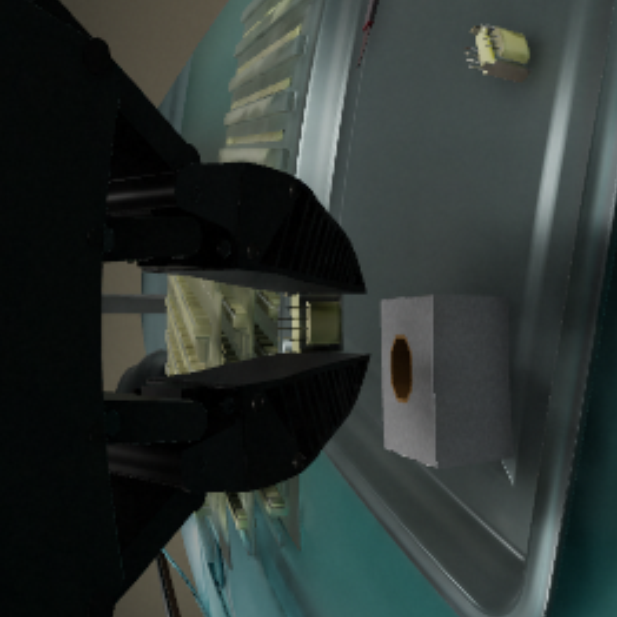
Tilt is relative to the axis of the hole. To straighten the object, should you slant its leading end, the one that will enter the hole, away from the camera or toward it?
toward
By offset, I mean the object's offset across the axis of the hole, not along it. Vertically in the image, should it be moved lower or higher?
Lower
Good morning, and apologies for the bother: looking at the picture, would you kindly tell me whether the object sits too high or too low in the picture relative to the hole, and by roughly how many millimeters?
Too high, by 14.9 mm
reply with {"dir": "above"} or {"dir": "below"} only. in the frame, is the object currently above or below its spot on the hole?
{"dir": "above"}
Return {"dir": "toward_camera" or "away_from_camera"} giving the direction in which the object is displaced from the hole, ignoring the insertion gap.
{"dir": "toward_camera"}
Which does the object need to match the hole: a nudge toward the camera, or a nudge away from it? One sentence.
It needs a nudge away from the camera.
